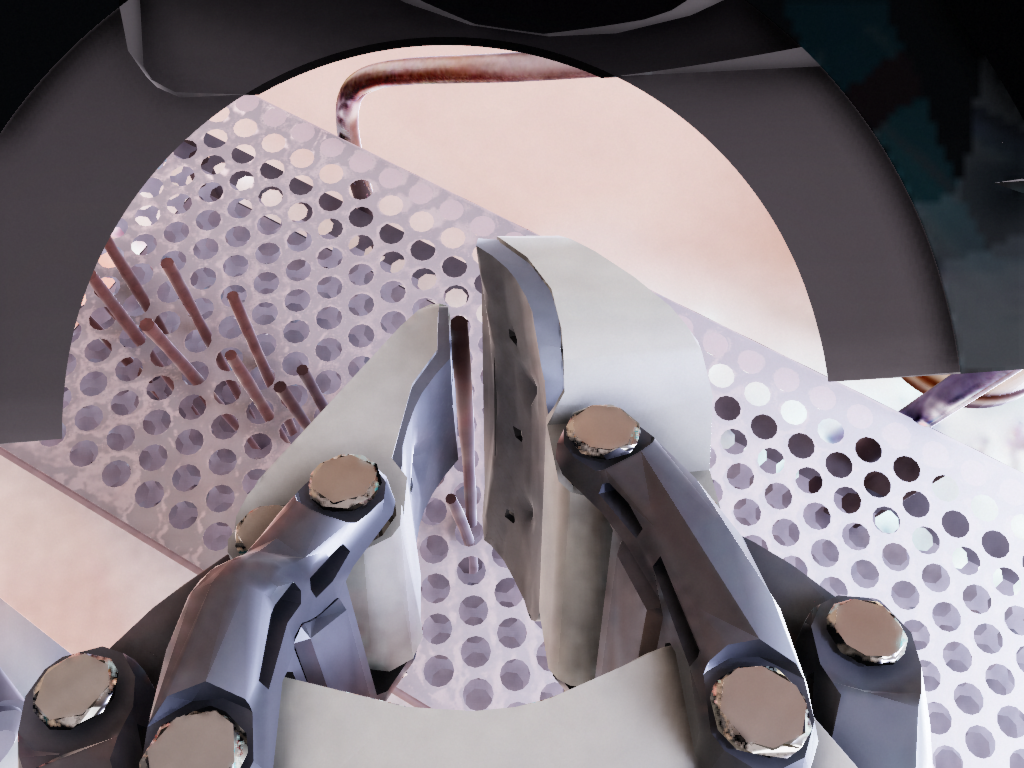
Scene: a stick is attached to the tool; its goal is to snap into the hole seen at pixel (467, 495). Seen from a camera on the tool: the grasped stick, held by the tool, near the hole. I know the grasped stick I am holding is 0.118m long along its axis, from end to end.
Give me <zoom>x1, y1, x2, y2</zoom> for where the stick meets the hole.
<zoom>380, 440, 540, 600</zoom>
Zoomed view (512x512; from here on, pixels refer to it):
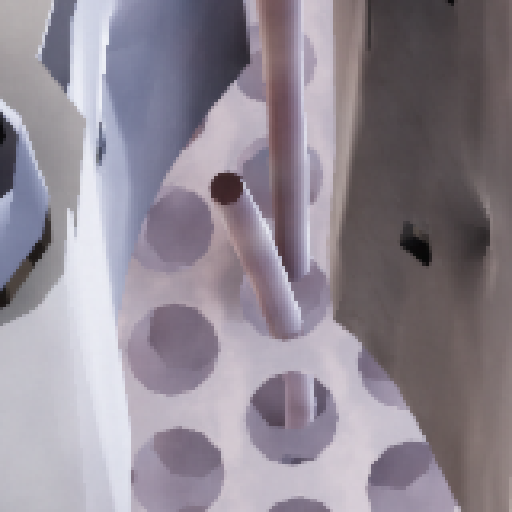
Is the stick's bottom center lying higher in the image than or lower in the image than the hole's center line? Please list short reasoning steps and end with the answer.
Bottom at [292, 263], hole at [278, 176]
Gap along the axis ≈ 4.1 mm
Pushed straight in, it lands at [293, 274]
Its miss has a component of 97.8 px toward the bottom of the picture
Scale that way ≈ 11.0 px/mm
Offset = 97.8 / 11.0 = 8.9 mm
Answer: lower
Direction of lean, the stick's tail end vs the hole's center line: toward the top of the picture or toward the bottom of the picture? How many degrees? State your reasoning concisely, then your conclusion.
Bottom at [292, 263]
50 mm back along its center line: [281, 81]
If it were straight, that would be at [286, 86]
The difference has a component of 4.8 px toward the top of the picture
At about 13.66 px/mm, that's 4.8 / 13.66 = 0.4 mm
Its tail end leans asin(0.4 / 50) = 0° that way
Answer: 0°
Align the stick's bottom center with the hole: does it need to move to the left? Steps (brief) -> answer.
Bottom at [292, 263], hole at [278, 176]
Gap along the axis ≈ 4.1 mm
Pushed straight in, it lands at [293, 274]
Its miss has a component of 16.5 px to the right
Scale that way ≈ 11.27 px/mm
Offset = 16.5 / 11.27 = 1.5 mm
Answer: yes
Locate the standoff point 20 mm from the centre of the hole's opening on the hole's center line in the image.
[275, 109]
